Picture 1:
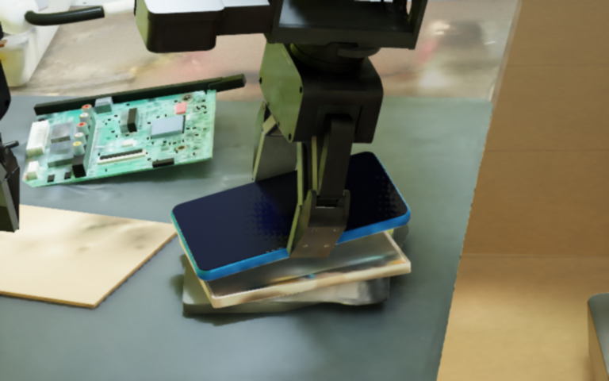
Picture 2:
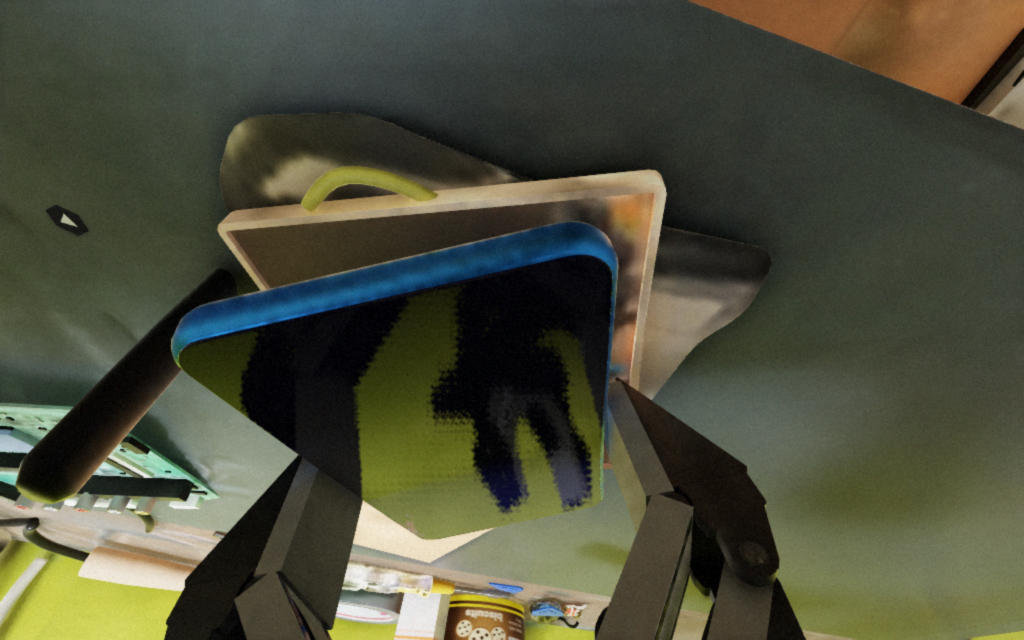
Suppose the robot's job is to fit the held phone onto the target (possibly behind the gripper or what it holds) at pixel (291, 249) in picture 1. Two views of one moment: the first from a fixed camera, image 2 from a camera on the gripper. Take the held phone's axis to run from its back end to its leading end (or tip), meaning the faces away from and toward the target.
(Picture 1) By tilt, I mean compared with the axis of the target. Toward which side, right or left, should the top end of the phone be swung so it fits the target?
right
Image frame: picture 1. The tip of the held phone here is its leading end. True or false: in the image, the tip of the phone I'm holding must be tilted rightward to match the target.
False
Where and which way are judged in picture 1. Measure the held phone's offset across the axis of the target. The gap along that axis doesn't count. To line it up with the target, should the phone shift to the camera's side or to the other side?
the other side
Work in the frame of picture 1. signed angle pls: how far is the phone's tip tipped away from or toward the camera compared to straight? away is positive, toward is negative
+13°
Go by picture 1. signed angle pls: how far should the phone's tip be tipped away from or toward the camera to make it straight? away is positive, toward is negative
-13°
